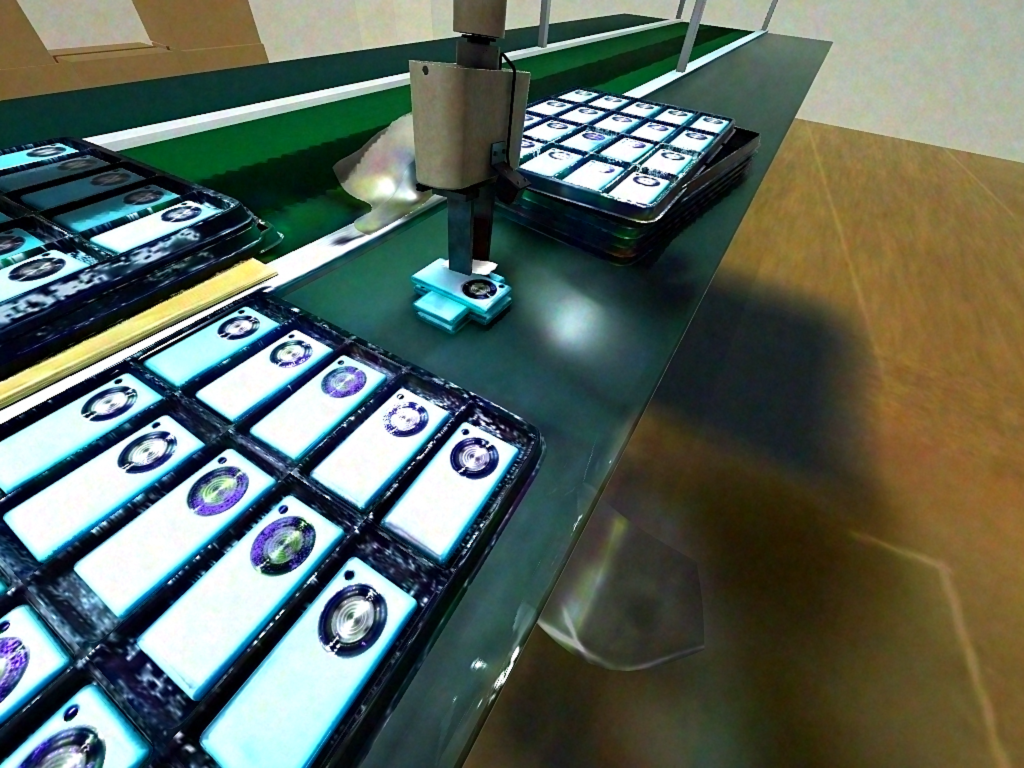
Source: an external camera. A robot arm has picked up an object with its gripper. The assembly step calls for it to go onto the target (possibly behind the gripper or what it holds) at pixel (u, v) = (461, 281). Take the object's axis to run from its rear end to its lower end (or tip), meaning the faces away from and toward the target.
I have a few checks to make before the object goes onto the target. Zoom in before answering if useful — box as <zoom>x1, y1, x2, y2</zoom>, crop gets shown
<zoom>360, 170, 550, 360</zoom>
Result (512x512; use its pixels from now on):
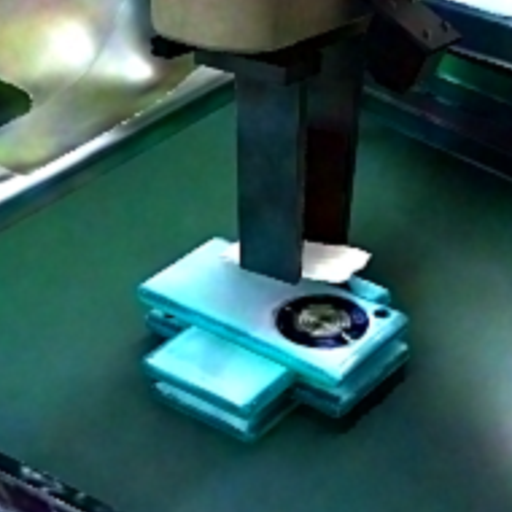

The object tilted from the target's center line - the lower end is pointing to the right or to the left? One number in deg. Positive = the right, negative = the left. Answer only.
1.5

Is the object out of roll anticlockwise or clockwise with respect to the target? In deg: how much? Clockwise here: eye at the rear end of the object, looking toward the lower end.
6.4° anticlockwise

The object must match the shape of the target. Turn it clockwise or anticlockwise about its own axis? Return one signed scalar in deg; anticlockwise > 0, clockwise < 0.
-6.4

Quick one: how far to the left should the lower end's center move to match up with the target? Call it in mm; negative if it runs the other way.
10.5

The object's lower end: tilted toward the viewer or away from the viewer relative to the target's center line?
toward

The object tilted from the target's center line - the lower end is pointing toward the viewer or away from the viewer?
toward

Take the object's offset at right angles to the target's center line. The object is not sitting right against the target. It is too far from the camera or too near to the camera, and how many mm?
Too far from the camera, by 11.7 mm.

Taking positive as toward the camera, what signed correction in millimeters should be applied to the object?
+11.7 mm

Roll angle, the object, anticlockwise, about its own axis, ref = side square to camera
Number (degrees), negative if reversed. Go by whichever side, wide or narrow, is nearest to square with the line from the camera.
-31.5
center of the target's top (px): [272, 299]
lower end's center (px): [296, 261]
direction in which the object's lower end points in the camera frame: [-0.01, 0.80, 0.60]
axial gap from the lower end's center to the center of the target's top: 11.0 mm
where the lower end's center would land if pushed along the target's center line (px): [296, 283]
